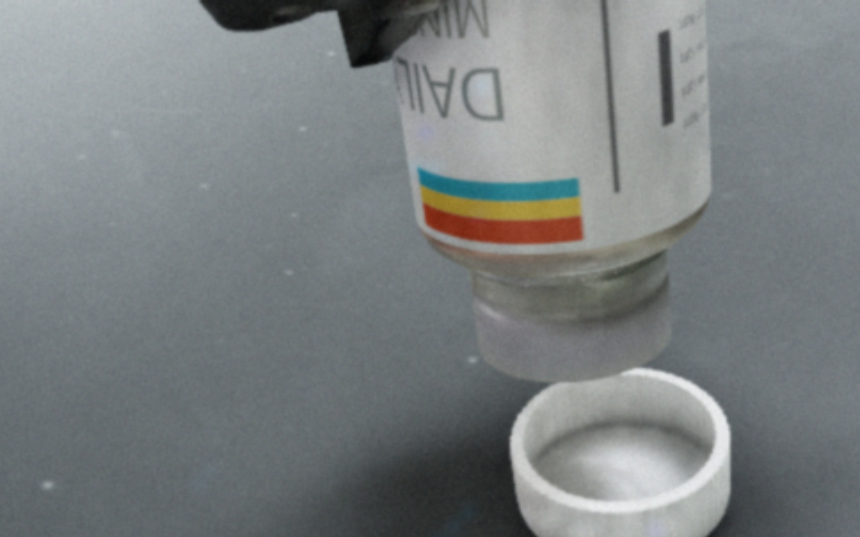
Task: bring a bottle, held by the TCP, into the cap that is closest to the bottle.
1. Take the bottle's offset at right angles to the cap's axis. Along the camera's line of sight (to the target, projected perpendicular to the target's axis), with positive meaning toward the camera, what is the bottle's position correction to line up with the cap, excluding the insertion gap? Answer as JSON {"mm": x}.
{"mm": 10}
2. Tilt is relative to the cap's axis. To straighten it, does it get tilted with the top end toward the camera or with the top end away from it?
Top toward
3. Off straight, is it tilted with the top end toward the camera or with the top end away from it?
Top away
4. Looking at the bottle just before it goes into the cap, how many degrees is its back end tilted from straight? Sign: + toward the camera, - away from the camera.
-10°
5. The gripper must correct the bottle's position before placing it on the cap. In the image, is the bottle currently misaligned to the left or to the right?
To the left
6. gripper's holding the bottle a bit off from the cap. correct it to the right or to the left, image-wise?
to the right
